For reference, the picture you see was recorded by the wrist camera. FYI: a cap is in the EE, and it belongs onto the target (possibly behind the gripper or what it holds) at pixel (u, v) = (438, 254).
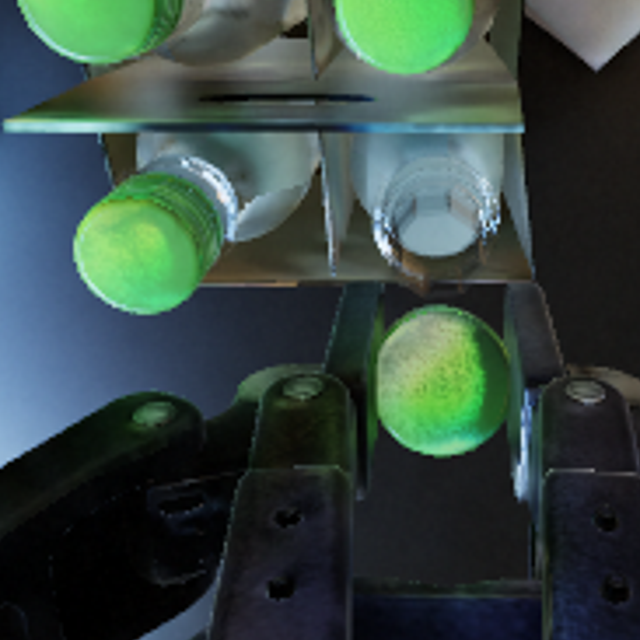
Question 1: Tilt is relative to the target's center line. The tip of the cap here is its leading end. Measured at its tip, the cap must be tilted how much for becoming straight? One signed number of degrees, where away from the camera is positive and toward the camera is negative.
-23°
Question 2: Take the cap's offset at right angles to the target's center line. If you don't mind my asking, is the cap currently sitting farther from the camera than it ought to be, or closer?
farther
